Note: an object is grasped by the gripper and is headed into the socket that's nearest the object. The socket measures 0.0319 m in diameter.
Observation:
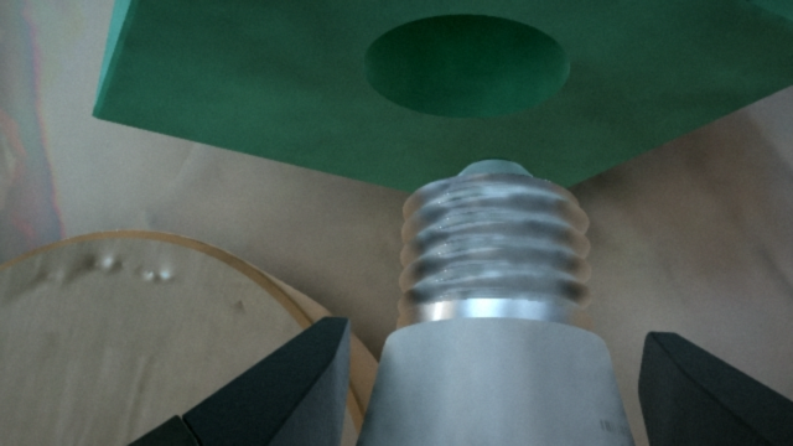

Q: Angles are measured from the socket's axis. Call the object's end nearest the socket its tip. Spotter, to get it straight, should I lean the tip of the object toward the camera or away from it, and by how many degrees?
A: Toward the camera, 4°
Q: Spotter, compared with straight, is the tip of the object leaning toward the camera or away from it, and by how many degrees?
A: Away from the camera, 4°
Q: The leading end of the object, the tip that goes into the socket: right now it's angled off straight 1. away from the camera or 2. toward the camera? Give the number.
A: 1
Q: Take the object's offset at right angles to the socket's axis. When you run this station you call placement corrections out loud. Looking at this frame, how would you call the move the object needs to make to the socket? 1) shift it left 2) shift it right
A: 1
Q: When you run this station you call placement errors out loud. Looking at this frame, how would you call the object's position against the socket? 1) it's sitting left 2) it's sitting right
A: 2
